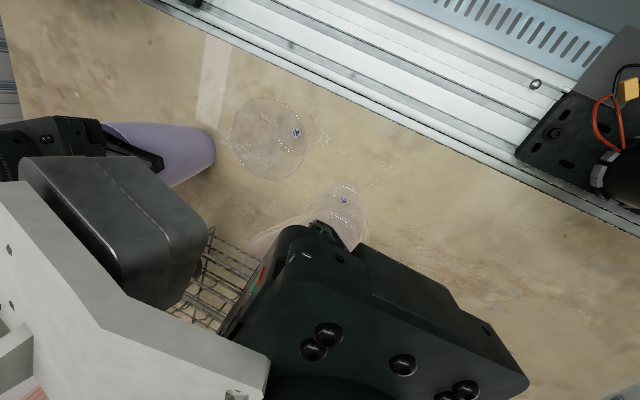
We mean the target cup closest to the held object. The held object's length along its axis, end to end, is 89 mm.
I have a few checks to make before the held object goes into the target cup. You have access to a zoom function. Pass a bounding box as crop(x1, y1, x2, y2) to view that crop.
crop(240, 150, 400, 310)
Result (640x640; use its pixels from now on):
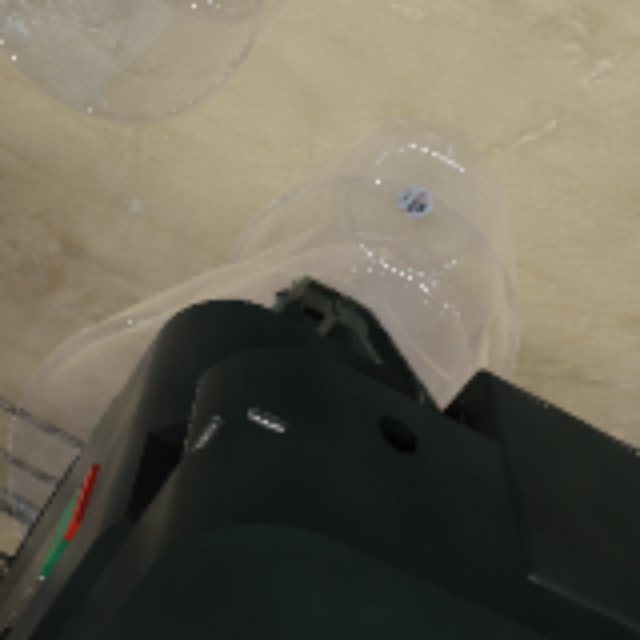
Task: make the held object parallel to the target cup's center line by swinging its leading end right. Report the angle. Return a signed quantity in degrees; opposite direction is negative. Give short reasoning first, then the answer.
Leading end at (373, 335)
10 mm back along its center line: (360, 351)
If it were straight, that would be at (365, 356)
The difference has a component of 6.5 px left
At about 4.05 px/mm, that's 6.5 / 4.05 = 1.6 mm
Its rear end leans asin(1.6 / 10) = 9° that way, so its leading end points right
=> -9
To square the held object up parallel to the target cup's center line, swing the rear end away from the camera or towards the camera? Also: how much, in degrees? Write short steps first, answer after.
If it were straight, the held object would be seen about 33° from end-on
It's seen about 31° from end-on
Its rear end leans 33 - 31 = 2° towards the camera, so its leading end points away from the camera
=> 2° away
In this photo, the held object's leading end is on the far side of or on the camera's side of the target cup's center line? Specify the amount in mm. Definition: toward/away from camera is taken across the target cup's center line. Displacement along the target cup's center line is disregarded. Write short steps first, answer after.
Leading end at (373, 335), target cup at (364, 320)
Gap along the axis ≈ 12.2 mm
Pushed straight in, it lands at (382, 312)
Its miss has a component of 13.9 px towards the camera
Scale that way ≈ 3.15 px/mm
Offset = 13.9 / 3.15 = 4.4 mm
=> 4.4 mm to the camera's side
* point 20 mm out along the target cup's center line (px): (348, 359)
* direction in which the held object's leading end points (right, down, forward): [0.38, -0.26, 0.89]
